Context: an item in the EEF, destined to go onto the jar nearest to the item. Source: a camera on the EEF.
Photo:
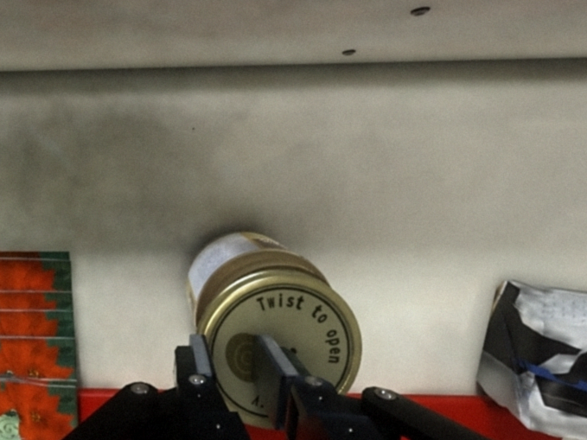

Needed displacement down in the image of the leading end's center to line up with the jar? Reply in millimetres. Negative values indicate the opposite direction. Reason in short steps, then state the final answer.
Leading end at (273,348), jar at (273,330)
Gap along the axis ≈ 13.5 mm
Pushed straight on, it lands at (265,336)
Its miss has a component of 5.6 px down in the image
Scale that way ≈ 1.88 px/mm
Offset = 5.6 / 1.88 = 3.0 mm
Final answer: -3.0

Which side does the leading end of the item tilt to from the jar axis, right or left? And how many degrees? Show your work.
Leading end at (273,348)
10 mm back along its center line: (280,355)
If it were straight, that would be at (280,358)
The difference has a component of 0.2 px right
At about 2.34 px/mm, that's 0.2 / 2.34 = 0.1 mm
Its tail end leans asin(0.1 / 10) = 1° that way, so its leading end points left
Final answer: left, 1 deg

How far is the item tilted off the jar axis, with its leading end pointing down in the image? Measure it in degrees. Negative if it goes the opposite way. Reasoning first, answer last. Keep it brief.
Leading end at (273,348)
10 mm back along its center line: (280,355)
If it were straight, that would be at (280,358)
The difference has a component of 2.9 px up in the image
At about 2.1 px/mm, that's 2.9 / 2.1 = 1.4 mm
Its tail end leans asin(1.4 / 10) = 8° that way, so its leading end points down in the image
Final answer: 8

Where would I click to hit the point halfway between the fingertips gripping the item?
(226,356)

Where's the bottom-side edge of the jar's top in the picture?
(266,390)

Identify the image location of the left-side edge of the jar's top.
(205,329)

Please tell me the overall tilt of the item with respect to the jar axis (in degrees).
8 deg
